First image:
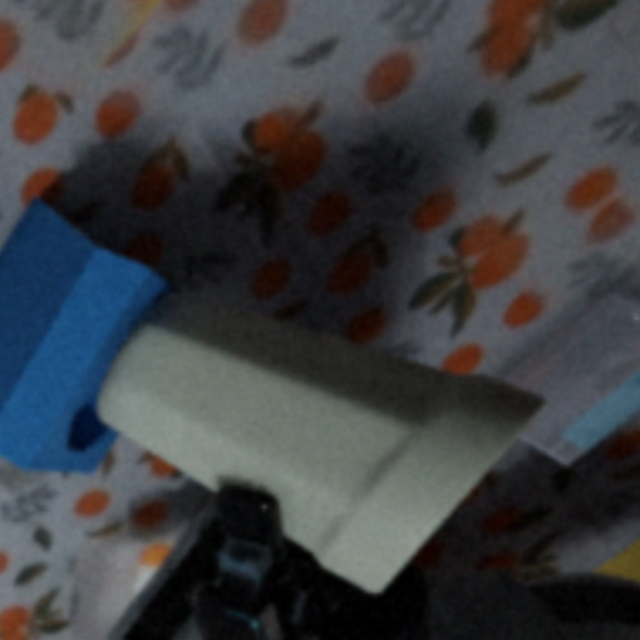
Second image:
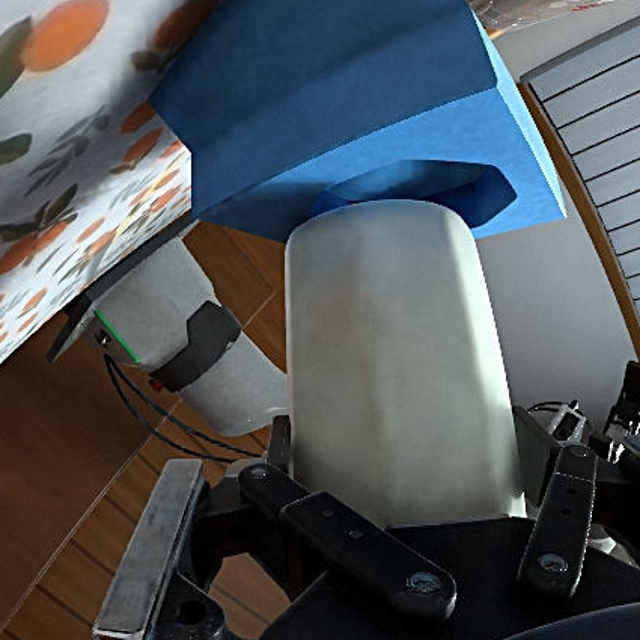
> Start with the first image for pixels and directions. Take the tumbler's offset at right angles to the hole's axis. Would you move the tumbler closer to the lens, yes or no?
No
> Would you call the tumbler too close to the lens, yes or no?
Yes
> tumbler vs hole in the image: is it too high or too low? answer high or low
high
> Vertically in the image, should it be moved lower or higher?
Lower
